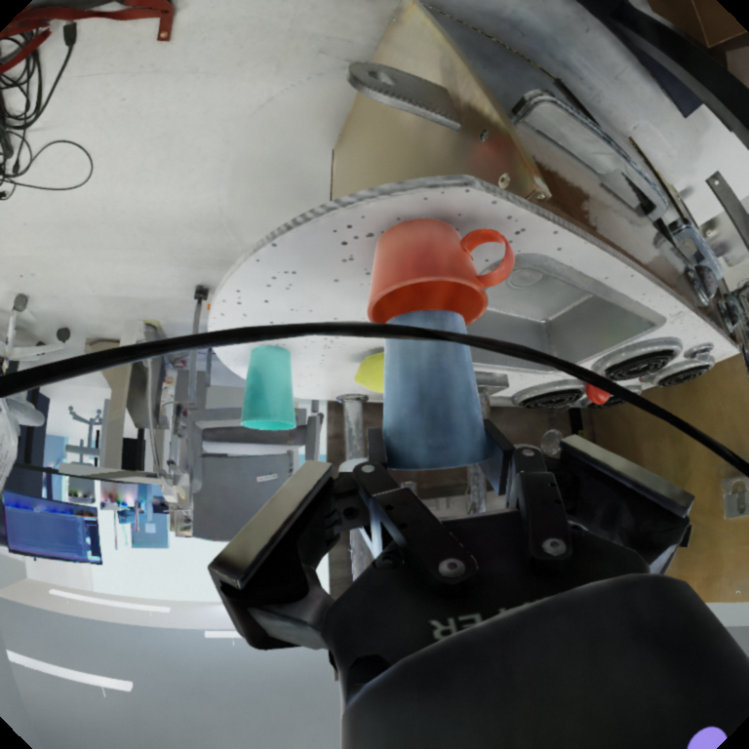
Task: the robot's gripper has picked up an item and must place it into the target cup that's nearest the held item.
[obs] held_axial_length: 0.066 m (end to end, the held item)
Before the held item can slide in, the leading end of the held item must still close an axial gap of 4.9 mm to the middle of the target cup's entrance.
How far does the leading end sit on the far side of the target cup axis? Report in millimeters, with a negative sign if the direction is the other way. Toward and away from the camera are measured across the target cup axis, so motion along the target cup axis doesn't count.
0

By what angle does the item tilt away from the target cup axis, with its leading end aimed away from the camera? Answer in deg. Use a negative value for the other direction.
-10
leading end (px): (424, 321)
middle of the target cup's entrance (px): (428, 311)
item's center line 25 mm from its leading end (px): (429, 373)
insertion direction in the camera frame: [-0.05, -0.95, 0.31]
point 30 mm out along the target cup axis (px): (435, 371)
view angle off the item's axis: 74 degrees
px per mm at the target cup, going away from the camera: 1.0
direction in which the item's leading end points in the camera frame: [-0.06, -0.99, 0.14]
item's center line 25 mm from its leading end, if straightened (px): (429, 371)
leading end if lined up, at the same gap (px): (429, 320)
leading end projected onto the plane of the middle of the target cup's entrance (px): (423, 312)
